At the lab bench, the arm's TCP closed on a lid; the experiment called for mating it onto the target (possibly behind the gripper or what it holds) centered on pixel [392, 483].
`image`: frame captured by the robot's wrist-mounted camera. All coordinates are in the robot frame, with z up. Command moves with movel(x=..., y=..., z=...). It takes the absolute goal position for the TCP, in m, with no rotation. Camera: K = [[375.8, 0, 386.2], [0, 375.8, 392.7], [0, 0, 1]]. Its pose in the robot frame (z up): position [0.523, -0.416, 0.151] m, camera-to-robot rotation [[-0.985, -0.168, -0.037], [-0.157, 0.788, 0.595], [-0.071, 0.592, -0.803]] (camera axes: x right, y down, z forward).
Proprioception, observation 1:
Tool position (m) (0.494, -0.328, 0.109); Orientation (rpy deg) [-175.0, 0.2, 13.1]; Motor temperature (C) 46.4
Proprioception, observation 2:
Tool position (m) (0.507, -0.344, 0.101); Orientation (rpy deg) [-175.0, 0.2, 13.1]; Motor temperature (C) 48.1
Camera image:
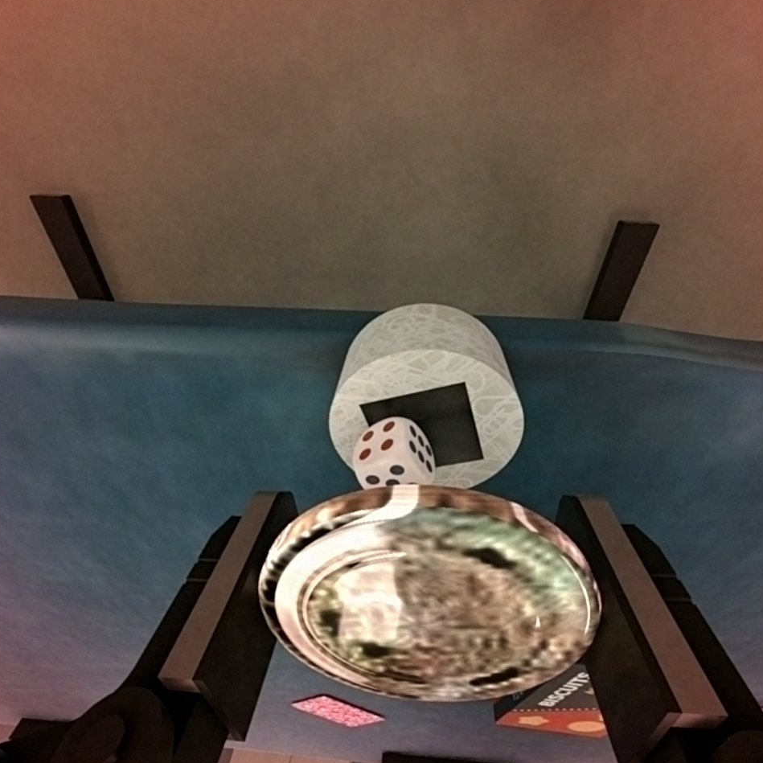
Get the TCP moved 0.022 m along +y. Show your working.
Now at (0.507, -0.344, 0.101)
Move by (0.000, 0.022, 0.000)
x: 0.507 + 0.000 = 0.507
y: -0.344 + 0.022 = -0.322
z: 0.101 + 0.000 = 0.101
=> movel(x=0.507, y=-0.322, z=0.101)
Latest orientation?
[-175.0, 0.2, 13.1]
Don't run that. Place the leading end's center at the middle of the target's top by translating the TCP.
movel(x=0.513, y=-0.338, z=0.069)
